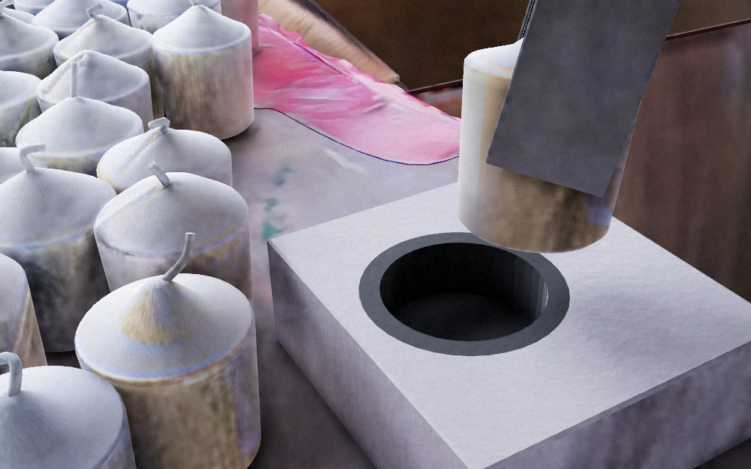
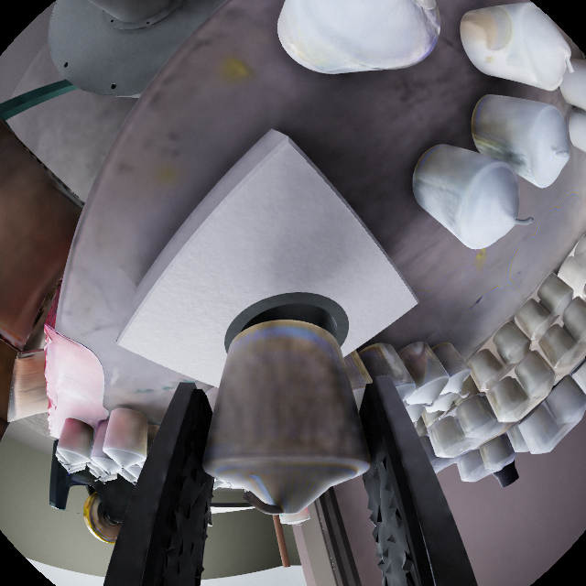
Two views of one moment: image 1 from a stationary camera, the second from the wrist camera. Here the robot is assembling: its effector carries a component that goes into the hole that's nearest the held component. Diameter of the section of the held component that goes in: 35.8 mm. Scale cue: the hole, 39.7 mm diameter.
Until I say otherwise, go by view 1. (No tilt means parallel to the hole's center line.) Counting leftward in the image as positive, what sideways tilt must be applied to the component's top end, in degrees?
2°

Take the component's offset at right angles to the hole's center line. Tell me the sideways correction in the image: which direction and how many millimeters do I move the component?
Left, 15 mm

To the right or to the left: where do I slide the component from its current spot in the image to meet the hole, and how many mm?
To the left, 15 mm

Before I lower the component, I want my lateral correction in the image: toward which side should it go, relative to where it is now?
The left.

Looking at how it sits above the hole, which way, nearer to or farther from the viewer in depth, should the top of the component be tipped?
Toward the viewer

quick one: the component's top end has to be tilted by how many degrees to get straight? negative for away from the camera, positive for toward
+10°

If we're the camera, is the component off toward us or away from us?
away from us

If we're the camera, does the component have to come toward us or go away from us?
toward us
